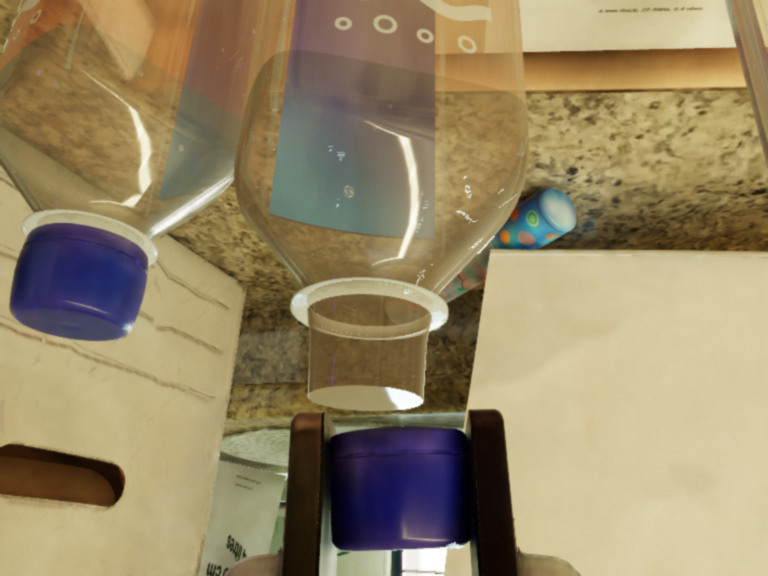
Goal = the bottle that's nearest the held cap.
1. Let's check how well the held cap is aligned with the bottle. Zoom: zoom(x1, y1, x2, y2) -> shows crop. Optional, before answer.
zoom(250, 286, 540, 576)
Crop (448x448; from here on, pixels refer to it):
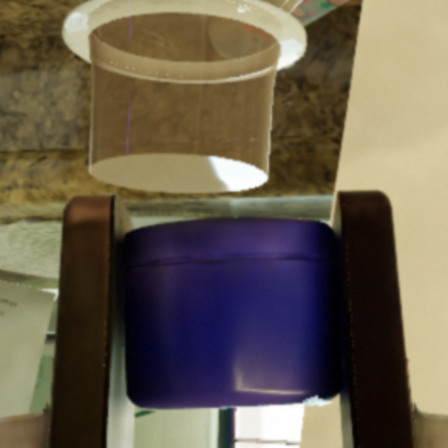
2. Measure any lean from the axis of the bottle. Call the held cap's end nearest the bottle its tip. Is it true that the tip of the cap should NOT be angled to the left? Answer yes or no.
yes
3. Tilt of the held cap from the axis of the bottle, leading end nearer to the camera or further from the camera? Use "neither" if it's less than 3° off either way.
neither
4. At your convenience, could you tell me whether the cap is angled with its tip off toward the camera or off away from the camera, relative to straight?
Toward
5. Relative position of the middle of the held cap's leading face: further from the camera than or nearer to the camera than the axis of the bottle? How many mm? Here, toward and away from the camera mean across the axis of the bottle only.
further, 11 mm
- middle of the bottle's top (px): (177,175)
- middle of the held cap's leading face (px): (227,232)
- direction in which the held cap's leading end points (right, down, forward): [-0.04, -0.93, 0.36]
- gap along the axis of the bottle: 5 mm
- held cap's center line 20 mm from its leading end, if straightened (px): (223,389)
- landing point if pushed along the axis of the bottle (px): (228,195)
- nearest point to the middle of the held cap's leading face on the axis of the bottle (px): (175,215)
